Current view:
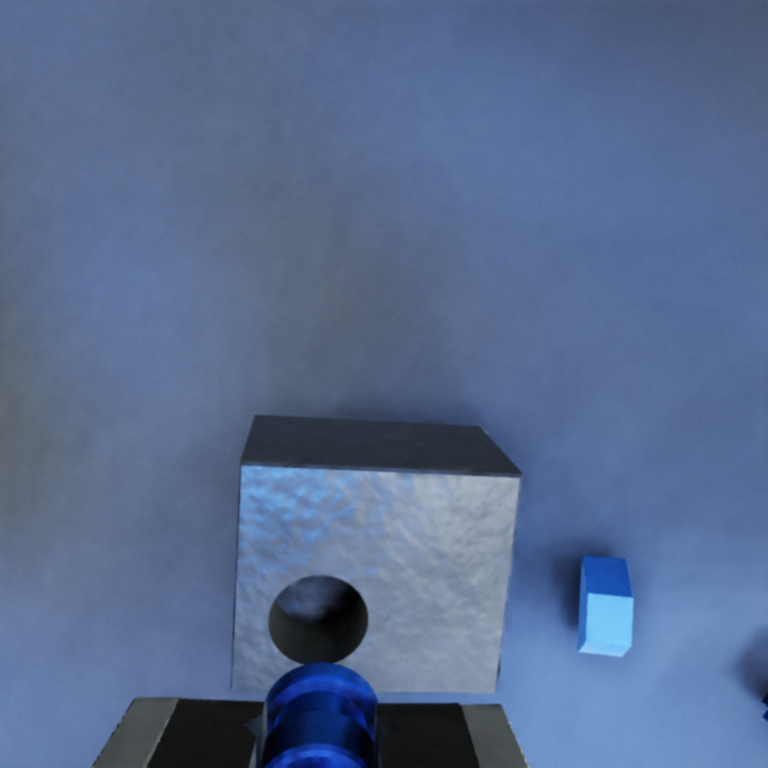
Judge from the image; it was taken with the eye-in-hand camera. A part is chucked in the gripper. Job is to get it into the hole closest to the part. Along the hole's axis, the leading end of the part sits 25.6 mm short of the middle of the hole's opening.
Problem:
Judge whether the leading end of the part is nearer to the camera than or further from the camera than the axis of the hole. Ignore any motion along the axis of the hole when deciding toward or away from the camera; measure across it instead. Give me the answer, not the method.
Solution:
nearer

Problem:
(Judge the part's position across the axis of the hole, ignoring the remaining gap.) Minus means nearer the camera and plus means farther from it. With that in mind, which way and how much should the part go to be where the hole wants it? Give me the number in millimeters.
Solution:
+1.6 mm

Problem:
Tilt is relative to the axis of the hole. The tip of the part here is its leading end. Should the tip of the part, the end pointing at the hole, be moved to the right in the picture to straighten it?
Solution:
No
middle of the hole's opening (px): (318, 621)
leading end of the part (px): (321, 712)
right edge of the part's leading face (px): (379, 710)
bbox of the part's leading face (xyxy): [263, 660, 379, 763]
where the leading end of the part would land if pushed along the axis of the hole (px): (319, 612)
